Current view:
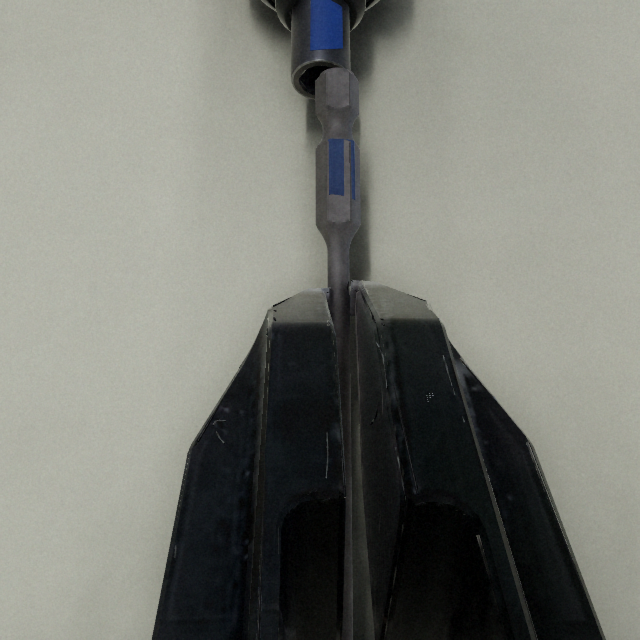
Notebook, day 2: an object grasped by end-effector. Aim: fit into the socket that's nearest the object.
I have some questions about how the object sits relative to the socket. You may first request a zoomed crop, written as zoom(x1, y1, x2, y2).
zoom(100, 0, 460, 360)
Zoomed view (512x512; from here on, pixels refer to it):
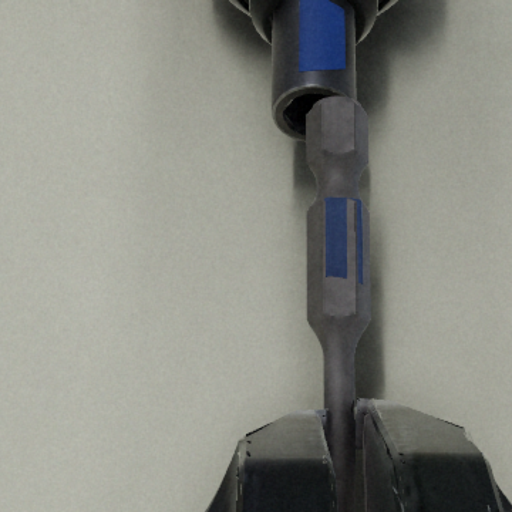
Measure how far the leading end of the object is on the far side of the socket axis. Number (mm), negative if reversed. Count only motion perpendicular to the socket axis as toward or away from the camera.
-5.1
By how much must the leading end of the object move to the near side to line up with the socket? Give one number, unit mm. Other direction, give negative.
-5.1
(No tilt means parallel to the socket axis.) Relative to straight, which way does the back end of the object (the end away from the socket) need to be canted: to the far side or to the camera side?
Camera side
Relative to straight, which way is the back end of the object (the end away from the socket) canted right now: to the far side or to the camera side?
Far side
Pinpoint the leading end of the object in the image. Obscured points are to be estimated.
(337, 107)
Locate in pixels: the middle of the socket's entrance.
(314, 115)
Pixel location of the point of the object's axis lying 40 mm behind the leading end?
(339, 451)
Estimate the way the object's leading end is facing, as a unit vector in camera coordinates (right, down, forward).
[0.00, -0.99, 0.16]
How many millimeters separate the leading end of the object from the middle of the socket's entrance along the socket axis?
3.2 mm
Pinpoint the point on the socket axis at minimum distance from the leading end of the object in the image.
(314, 136)
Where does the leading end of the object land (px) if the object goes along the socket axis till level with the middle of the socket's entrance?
(336, 85)
